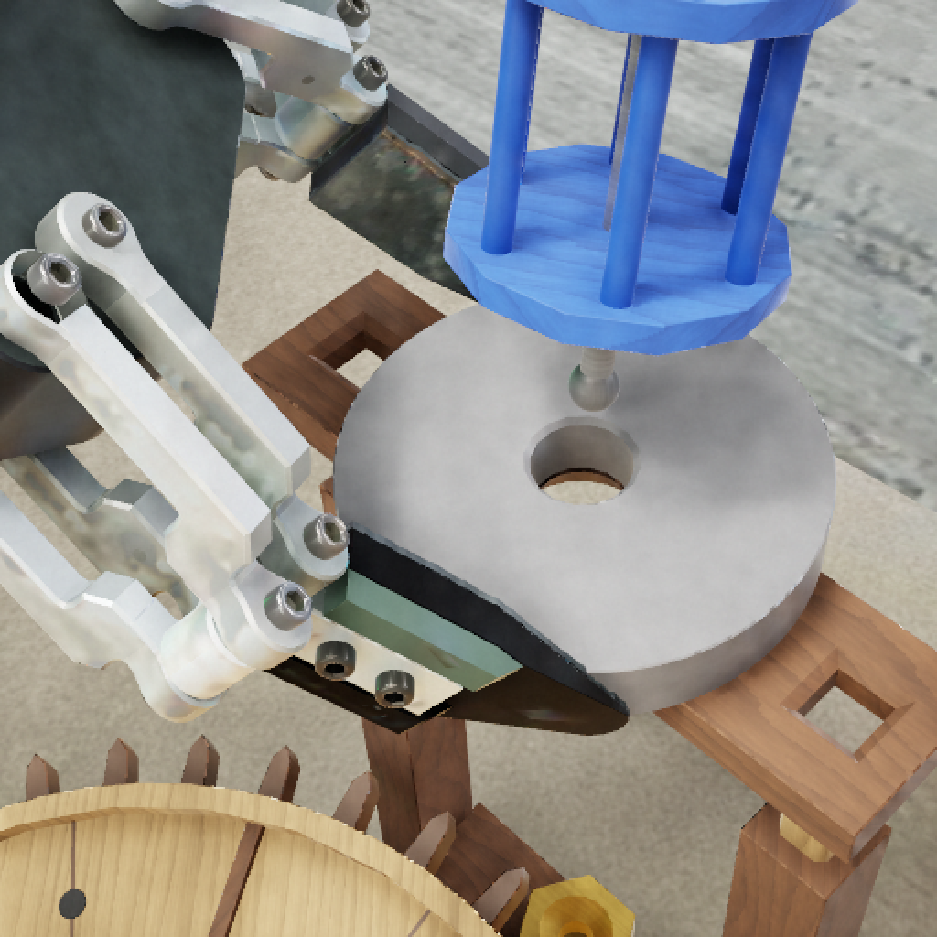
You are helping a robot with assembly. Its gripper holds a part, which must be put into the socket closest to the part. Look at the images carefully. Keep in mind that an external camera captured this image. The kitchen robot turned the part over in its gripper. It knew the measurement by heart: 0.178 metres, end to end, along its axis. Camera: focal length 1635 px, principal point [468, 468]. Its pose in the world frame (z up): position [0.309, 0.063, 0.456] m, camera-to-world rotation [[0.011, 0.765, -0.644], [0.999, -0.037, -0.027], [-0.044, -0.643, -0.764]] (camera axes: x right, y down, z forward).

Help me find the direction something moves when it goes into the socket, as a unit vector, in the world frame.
[0.00, 0.00, -1.00]

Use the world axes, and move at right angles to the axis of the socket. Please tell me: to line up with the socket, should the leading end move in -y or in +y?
-y

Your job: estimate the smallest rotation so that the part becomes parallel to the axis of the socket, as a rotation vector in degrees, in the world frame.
[8, 11, 0]

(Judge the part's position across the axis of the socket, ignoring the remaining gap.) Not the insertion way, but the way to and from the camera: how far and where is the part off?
1.2 mm too far from the camera

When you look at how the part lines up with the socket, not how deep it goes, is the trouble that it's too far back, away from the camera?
Yes

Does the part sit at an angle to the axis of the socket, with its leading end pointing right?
No

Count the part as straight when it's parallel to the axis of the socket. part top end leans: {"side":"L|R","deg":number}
{"side":"R","deg":7}

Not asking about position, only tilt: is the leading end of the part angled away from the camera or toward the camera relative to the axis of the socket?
Toward

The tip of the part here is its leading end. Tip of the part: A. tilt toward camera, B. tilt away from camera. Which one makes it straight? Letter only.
B
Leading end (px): [590, 406]
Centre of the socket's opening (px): [581, 460]
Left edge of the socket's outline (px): [527, 459]
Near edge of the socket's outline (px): [581, 503]
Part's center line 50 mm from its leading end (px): [639, 111]
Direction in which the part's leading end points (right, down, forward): [-0.09, 0.78, 0.62]
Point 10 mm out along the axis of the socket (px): [582, 418]
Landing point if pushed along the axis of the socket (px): [589, 454]
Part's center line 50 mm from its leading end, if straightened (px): [595, 151]
